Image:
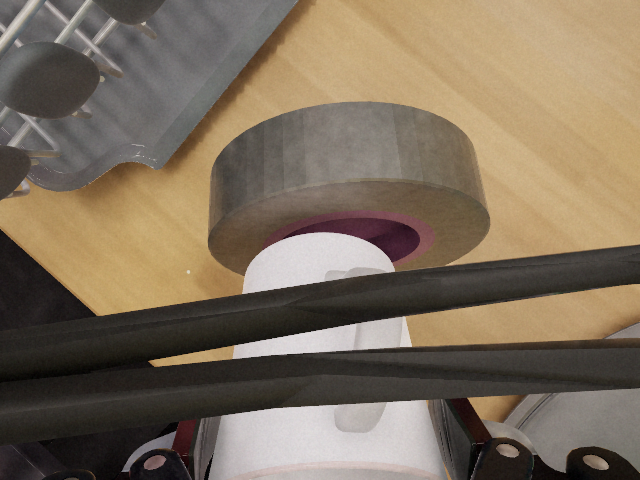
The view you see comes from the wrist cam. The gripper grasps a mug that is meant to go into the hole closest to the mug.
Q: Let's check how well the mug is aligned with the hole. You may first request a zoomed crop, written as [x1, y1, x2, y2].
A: [140, 90, 530, 480]
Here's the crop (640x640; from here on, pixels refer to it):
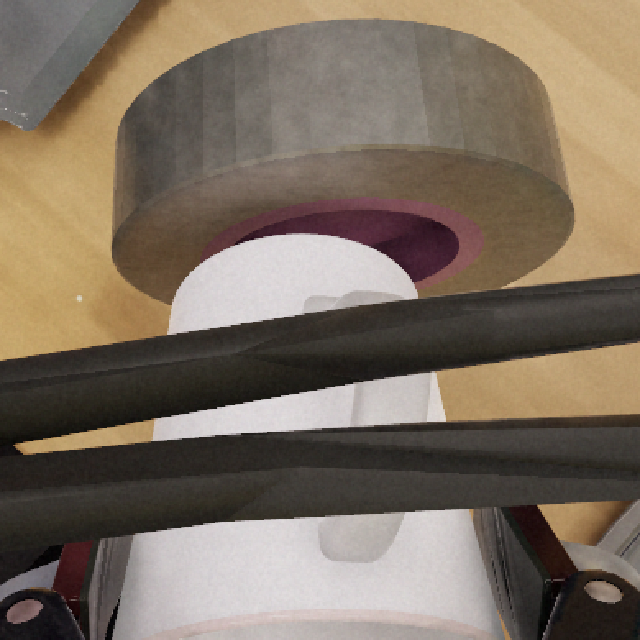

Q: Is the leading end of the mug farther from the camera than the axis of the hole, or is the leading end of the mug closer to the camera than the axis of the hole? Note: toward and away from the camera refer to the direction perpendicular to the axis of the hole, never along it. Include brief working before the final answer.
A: Leading end at [295, 317], hole at [341, 260]
Gap along the axis ≈ 19.4 mm
Pushed straight in, it lands at [291, 248]
Its miss has a component of 15.4 px closer to the camera
Scale that way ≈ 1.36 px/mm
Offset = 15.4 / 1.36 = 11.3 mm
=> closer

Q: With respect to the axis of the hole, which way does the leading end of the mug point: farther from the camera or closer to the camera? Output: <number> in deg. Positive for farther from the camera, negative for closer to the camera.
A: 20

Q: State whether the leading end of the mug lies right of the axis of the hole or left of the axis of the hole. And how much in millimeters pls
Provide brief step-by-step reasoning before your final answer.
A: Leading end at [295, 317], hole at [341, 260]
Gap along the axis ≈ 19.4 mm
Pushed straight in, it lands at [291, 248]
Its miss has a component of 48.5 px left
Scale that way ≈ 3.65 px/mm
Offset = 48.5 / 3.65 = 13.3 mm
=> left, 13.3 mm

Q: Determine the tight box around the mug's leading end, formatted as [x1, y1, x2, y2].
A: [171, 232, 418, 384]

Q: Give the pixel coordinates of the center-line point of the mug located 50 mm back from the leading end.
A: [304, 504]

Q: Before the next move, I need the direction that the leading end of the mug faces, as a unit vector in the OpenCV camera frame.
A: [-0.04, -0.73, 0.68]

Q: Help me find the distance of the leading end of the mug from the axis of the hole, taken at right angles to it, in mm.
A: 17.5 mm
